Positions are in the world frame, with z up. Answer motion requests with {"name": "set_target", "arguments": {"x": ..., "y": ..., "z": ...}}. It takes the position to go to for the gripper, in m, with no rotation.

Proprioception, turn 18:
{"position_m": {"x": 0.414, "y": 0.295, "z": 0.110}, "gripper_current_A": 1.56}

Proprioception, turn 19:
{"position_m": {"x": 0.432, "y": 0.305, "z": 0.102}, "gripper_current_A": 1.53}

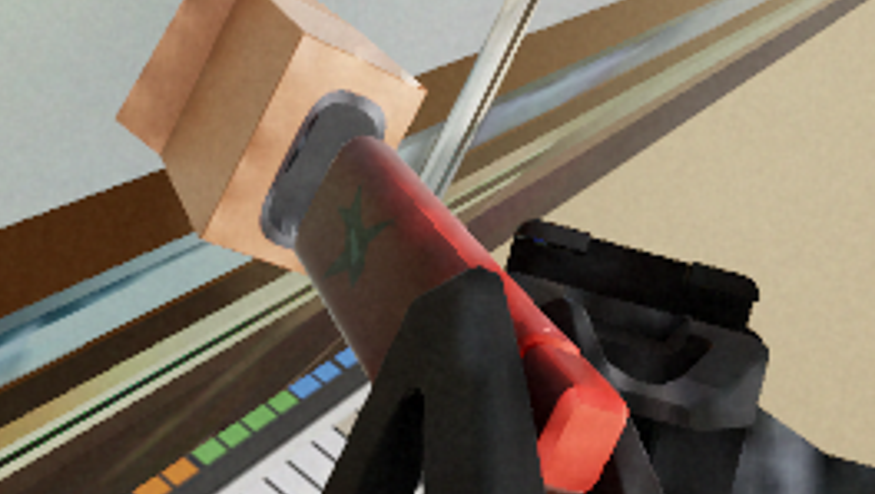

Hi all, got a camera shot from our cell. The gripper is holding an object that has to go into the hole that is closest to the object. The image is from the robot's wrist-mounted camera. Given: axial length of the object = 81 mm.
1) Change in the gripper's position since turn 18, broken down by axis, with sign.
{"x": 0.018, "y": 0.010, "z": -0.008}

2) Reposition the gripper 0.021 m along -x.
{"name": "set_target", "arguments": {"x": 0.411, "y": 0.305, "z": 0.102}}
